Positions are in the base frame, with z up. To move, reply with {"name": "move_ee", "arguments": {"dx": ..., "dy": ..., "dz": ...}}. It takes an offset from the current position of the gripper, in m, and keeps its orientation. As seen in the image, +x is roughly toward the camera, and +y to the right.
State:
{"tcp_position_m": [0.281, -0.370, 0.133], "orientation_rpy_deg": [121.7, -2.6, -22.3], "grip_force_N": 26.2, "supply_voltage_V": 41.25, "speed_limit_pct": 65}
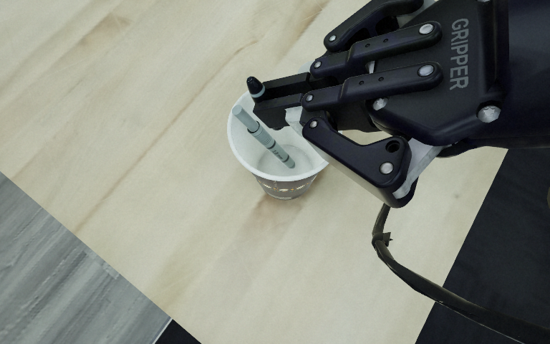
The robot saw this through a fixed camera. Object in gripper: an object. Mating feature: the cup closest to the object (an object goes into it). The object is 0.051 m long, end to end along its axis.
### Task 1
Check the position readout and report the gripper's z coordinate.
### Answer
0.133 m
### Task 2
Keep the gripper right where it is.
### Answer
{"name": "move_ee", "arguments": {"dx": 0.000, "dy": 0.000, "dz": 0.000}}
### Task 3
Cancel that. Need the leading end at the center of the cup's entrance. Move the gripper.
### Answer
{"name": "move_ee", "arguments": {"dx": 0.001, "dy": 0.004, "dz": -0.004}}
